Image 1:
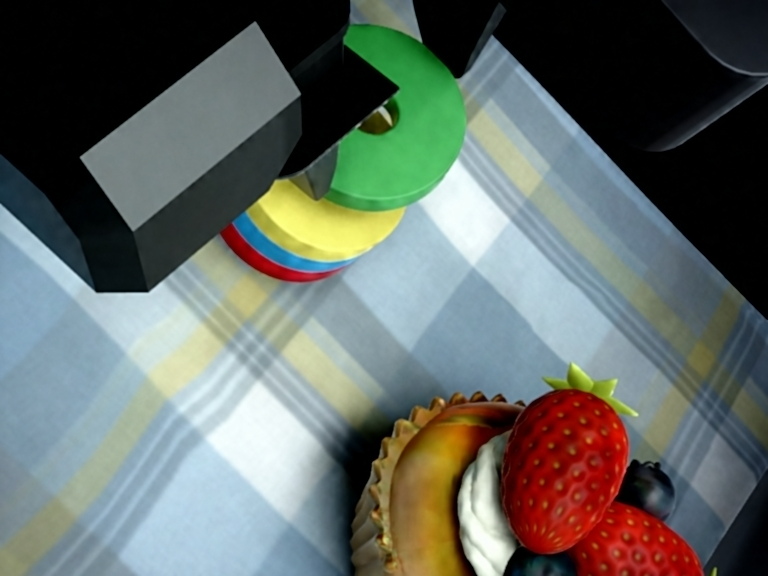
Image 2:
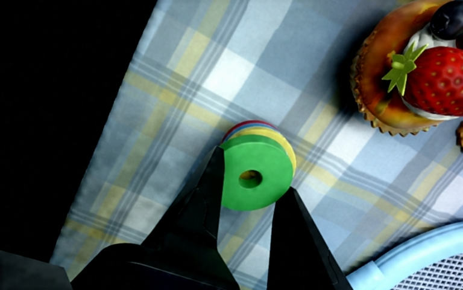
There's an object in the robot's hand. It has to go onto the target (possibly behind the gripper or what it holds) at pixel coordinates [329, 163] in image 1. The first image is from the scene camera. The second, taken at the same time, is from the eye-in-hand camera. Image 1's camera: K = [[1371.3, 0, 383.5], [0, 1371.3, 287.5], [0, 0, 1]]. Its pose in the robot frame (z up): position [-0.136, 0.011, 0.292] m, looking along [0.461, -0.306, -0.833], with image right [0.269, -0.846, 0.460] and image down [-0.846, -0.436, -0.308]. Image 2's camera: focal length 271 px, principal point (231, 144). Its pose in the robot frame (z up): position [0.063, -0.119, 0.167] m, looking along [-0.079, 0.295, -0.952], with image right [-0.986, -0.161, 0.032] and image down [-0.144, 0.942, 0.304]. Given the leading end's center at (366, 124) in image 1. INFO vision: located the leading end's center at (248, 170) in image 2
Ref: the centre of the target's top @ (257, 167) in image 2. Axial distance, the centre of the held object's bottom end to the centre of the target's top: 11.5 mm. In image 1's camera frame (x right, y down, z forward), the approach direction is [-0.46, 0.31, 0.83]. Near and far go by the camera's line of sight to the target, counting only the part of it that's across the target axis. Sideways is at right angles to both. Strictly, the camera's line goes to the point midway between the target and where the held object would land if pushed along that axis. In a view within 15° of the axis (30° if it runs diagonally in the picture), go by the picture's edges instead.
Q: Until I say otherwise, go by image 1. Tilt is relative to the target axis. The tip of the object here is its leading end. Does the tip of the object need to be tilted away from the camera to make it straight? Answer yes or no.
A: no
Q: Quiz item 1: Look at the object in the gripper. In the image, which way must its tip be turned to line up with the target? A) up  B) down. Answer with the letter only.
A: A
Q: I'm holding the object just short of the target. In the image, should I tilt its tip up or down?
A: Up
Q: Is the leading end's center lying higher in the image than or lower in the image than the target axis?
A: higher
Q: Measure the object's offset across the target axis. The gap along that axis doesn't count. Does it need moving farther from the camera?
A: No.
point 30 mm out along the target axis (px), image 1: (387, 110)
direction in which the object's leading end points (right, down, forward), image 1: [-0.21, 0.31, 0.93]
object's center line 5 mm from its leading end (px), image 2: (249, 176)
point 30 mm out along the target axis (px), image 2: (265, 191)
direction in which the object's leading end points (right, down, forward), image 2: [-0.10, -0.53, 0.84]
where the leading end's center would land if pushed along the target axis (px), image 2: (246, 162)
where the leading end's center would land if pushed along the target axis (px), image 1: (344, 143)
